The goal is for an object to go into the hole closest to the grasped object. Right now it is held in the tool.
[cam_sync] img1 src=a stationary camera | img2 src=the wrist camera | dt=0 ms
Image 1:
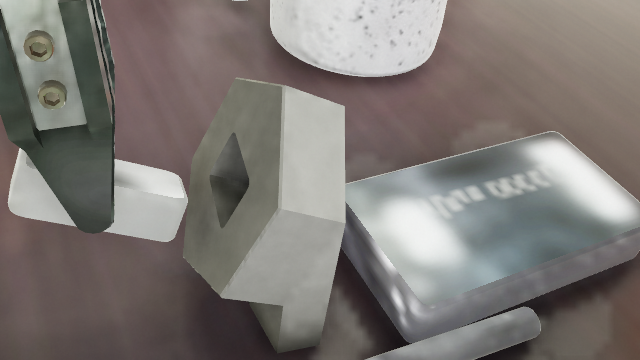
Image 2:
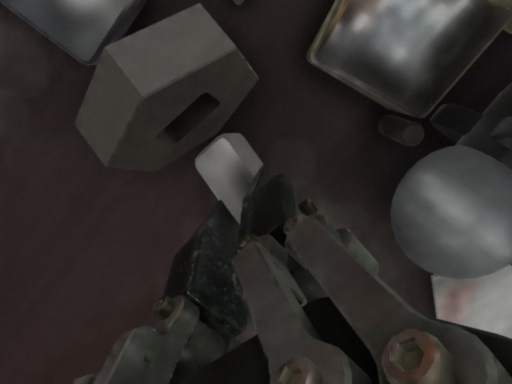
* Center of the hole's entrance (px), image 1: [227, 179]
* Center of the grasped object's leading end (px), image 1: [178, 207]
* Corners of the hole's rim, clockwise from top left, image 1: [234, 129], [250, 184], [221, 231], [208, 174]
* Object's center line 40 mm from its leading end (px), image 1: [22, 176]
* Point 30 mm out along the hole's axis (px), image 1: [118, 152]
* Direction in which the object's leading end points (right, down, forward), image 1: [0.86, 0.22, 0.47]
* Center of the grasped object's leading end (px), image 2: [214, 144]
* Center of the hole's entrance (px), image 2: [189, 119]
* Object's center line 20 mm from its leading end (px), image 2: [244, 186]
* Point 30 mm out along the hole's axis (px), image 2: [241, 186]
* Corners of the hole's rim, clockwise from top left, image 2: [153, 138], [205, 90], [221, 103], [175, 144]
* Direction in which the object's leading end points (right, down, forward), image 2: [-0.58, -0.81, 0.08]
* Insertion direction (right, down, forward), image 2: [-0.61, -0.78, 0.14]
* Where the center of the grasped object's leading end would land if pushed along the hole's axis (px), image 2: [201, 128]
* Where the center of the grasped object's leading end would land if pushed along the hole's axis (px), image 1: [206, 213]
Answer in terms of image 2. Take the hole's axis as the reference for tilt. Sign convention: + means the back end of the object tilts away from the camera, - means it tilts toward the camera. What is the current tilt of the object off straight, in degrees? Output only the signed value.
+3
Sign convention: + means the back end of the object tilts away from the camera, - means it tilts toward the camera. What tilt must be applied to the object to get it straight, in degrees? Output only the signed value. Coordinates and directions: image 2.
-3
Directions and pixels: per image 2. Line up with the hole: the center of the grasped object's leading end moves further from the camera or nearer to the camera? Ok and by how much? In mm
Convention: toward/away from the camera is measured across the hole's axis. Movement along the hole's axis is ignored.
Nearer, 14.2 mm
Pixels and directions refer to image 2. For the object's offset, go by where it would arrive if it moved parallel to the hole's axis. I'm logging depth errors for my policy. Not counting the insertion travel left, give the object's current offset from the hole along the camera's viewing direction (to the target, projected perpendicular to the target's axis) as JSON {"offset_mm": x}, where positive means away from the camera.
{"offset_mm": 14.2}
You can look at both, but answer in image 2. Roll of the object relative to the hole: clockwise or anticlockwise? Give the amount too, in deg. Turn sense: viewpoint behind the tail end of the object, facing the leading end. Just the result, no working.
Anticlockwise, 14 degrees
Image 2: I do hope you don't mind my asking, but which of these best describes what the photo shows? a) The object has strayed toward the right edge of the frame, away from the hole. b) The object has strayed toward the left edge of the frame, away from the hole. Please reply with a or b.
a
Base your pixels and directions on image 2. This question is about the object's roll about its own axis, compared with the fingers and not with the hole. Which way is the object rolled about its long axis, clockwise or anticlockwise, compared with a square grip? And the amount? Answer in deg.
Anticlockwise, 6 degrees
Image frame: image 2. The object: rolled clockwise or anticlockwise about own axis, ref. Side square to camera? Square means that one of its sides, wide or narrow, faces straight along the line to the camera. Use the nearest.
Anticlockwise
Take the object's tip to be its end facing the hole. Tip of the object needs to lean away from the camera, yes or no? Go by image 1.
Yes
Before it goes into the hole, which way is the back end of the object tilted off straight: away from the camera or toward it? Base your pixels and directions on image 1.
The back end is tilted 4° away from the camera.
